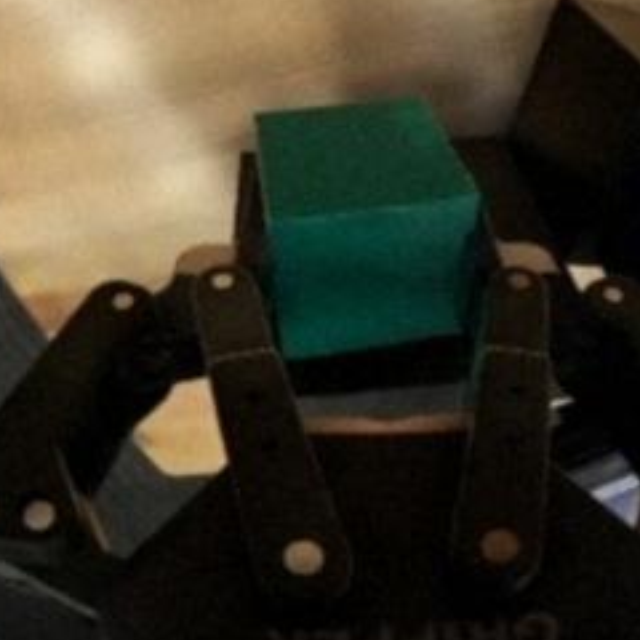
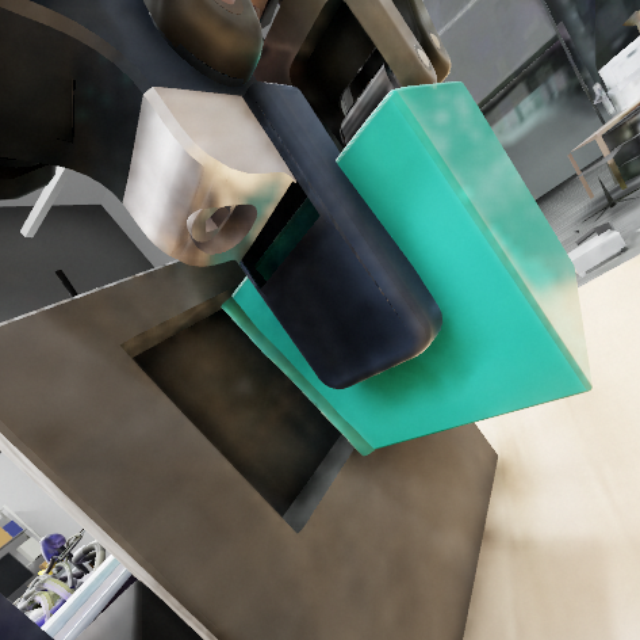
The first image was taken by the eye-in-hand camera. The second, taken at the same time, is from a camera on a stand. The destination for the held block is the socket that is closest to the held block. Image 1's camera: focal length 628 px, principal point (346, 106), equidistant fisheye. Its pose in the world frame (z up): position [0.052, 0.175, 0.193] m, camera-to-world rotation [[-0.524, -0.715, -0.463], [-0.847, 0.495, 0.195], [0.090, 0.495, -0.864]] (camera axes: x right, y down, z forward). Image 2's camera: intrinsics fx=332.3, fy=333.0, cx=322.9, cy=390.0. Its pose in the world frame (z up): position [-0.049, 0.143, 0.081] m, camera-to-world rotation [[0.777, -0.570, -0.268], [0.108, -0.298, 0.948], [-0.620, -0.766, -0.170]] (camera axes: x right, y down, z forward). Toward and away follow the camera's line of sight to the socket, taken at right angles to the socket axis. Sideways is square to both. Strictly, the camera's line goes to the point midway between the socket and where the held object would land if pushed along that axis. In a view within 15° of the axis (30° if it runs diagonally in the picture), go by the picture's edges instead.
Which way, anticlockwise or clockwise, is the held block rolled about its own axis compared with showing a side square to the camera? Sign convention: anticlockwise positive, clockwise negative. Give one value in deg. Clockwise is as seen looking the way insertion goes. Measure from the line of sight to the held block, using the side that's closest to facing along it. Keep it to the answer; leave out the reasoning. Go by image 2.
11
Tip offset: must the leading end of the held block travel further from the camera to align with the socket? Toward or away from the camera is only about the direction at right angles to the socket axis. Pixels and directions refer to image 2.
no
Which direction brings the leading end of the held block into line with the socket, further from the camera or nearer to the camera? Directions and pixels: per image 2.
nearer
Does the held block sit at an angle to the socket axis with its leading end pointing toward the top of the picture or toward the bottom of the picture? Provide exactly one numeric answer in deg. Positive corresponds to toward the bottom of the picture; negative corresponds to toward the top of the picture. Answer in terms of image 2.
0
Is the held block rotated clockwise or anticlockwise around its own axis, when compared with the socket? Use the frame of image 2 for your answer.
anticlockwise
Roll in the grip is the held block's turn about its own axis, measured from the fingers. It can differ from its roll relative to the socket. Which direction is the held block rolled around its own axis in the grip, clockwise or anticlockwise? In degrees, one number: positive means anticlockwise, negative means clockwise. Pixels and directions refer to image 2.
9
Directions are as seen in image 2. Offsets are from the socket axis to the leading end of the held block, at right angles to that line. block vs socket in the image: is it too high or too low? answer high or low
high
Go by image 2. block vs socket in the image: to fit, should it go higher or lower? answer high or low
low
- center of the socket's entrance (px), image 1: (429, 287)
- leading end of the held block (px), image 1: (357, 289)
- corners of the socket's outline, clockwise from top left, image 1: (337, 240), (489, 226), (534, 338), (351, 361)
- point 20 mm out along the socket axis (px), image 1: (434, 234)
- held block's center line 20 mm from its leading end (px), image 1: (357, 234)
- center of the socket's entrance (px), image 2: (289, 377)
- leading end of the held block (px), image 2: (336, 335)
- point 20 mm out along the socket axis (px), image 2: (349, 336)
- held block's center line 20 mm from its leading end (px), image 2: (395, 294)
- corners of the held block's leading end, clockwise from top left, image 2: (217, 311), (318, 237), (410, 350), (358, 458)
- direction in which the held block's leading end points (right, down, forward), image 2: [-0.61, 0.33, 0.72]
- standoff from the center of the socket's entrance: 2 mm
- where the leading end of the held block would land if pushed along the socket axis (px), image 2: (332, 338)
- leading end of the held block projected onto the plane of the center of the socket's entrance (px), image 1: (357, 293)
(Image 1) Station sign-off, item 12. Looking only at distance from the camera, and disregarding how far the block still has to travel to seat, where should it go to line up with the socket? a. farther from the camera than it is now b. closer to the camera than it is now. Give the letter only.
a
